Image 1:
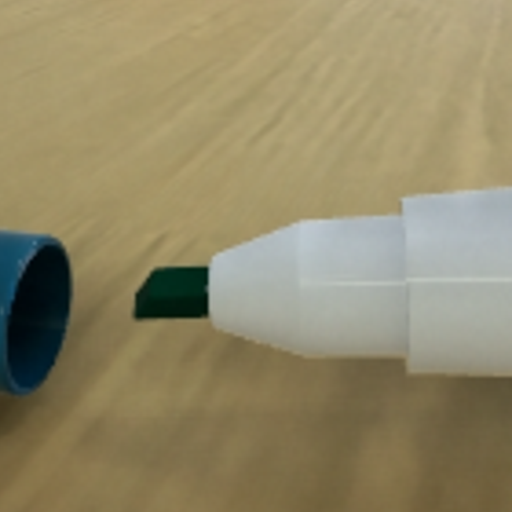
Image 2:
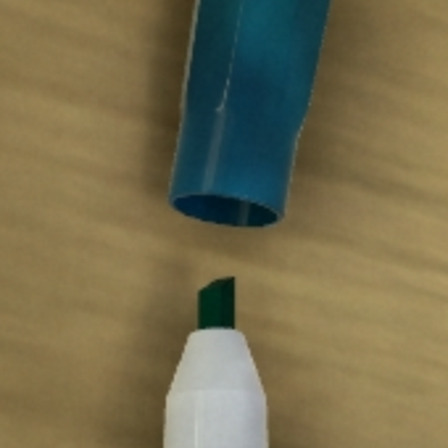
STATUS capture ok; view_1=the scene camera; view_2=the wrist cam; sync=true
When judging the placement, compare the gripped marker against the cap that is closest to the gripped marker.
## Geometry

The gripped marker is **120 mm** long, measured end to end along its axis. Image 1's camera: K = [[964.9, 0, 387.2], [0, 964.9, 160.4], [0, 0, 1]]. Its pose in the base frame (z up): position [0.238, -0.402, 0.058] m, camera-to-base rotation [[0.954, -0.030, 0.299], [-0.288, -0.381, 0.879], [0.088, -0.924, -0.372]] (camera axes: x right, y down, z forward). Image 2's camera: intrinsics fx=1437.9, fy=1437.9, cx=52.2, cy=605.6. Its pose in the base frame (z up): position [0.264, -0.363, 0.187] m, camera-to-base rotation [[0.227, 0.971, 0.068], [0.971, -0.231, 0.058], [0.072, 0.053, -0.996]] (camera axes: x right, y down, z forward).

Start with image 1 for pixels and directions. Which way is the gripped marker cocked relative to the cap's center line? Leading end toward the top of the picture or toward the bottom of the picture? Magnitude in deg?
9° down

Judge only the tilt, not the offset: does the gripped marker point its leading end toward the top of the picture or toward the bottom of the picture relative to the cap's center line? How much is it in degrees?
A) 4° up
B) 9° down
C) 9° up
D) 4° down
B

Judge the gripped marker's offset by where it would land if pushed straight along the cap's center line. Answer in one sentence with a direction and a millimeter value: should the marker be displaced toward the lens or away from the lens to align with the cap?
It should be displaced 1.1 mm away from the lens.

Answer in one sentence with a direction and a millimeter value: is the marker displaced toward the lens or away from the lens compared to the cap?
It is displaced 1.1 mm toward the lens.

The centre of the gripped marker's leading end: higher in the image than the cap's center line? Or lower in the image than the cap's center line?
Higher

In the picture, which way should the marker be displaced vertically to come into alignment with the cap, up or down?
Down

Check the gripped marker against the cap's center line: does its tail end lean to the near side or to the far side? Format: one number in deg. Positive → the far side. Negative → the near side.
4

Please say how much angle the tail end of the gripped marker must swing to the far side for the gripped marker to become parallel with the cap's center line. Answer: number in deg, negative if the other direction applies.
-4
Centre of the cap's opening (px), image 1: (40, 315)
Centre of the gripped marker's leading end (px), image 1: (130, 299)
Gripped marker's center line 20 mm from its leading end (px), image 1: (353, 290)
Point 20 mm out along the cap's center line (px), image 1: (255, 342)
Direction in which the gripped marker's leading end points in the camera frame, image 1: [-1.00, 0.03, -0.03]
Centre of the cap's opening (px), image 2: (225, 210)
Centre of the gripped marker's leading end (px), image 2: (220, 275)
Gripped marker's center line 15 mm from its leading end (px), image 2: (219, 397)
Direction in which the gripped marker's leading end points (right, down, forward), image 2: [0.02, -1.00, 0.06]
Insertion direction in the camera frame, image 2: [0.17, -0.99, -0.03]
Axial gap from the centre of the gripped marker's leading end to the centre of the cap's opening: 8.4 mm
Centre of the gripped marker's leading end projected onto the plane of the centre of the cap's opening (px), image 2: (232, 206)
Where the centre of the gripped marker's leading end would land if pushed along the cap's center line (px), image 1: (40, 288)

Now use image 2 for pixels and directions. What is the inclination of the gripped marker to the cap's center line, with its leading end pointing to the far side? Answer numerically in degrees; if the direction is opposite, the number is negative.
4

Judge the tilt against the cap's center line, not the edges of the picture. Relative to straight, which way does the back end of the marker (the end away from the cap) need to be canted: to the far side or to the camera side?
Far side
